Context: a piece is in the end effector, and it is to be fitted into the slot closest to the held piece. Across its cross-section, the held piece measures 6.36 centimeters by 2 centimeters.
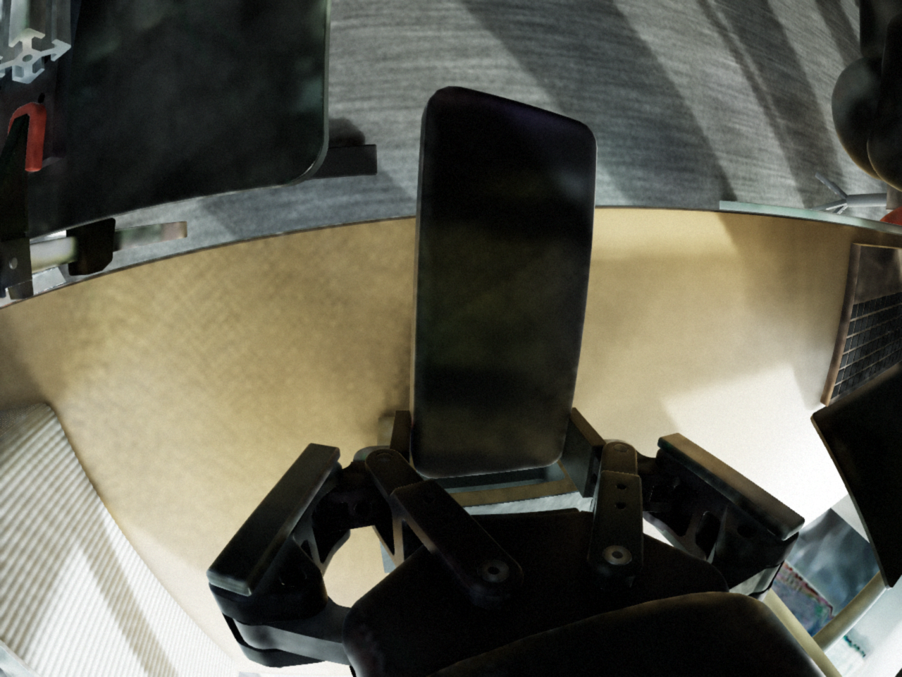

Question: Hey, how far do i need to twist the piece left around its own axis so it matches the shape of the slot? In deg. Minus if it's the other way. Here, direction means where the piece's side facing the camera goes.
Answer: 1
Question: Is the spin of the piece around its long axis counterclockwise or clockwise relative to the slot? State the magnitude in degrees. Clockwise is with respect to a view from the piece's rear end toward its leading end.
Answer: Counterclockwise, 1 degree
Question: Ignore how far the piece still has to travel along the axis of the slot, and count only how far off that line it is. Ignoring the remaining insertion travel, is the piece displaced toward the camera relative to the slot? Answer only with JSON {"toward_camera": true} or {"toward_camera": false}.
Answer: {"toward_camera": true}
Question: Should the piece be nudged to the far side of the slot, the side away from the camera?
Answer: Yes
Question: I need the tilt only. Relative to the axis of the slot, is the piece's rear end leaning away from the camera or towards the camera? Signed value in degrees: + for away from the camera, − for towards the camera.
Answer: 0
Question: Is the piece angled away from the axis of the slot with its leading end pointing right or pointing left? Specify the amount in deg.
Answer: Left, 1 degree
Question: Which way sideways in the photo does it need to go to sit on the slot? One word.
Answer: right
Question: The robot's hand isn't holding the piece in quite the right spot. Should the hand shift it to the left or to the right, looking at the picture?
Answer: It should shift it to the right.
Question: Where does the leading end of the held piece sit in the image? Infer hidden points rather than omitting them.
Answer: (485, 462)
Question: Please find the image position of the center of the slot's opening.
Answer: (490, 472)
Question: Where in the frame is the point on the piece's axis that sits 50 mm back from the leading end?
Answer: (494, 353)
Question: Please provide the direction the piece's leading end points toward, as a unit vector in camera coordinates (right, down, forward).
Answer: [-0.04, 0.94, 0.33]
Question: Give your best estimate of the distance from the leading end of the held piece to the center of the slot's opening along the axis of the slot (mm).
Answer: 12.3 mm
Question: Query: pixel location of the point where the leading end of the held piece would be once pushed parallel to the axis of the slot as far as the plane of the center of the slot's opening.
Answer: (483, 484)
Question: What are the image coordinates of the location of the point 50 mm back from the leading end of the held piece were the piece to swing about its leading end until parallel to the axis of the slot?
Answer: (491, 353)
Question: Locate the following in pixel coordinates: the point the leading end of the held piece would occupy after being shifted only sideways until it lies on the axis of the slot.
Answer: (492, 450)
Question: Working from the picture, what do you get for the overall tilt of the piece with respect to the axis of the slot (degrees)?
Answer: 1 degree
